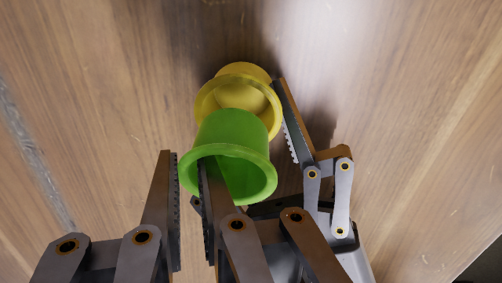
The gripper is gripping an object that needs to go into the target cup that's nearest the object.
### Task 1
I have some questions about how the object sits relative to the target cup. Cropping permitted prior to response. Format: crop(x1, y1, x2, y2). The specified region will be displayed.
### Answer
crop(170, 50, 350, 230)
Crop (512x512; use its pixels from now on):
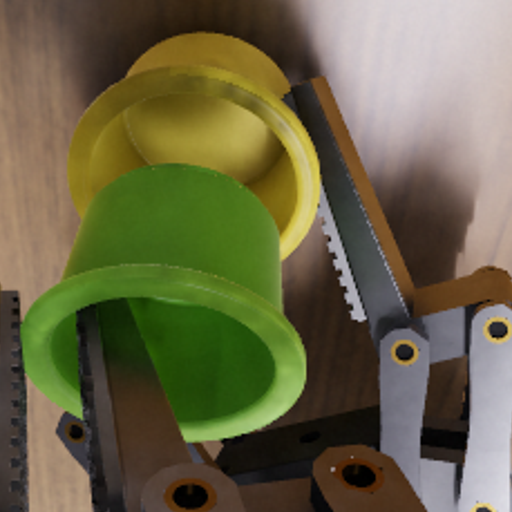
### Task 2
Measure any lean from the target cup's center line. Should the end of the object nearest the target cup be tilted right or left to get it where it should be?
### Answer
right
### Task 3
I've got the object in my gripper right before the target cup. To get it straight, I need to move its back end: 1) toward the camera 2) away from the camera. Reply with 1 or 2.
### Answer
1
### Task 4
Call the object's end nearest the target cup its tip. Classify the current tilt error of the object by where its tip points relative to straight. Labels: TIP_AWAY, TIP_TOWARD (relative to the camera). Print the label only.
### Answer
TIP_TOWARD
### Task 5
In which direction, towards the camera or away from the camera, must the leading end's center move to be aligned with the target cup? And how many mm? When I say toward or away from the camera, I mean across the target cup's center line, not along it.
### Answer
0 mm
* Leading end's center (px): [182, 229]
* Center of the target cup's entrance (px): [191, 189]
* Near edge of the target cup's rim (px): [209, 95]
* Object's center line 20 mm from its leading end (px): [171, 307]
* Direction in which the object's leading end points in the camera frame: [0.07, -0.75, 0.66]
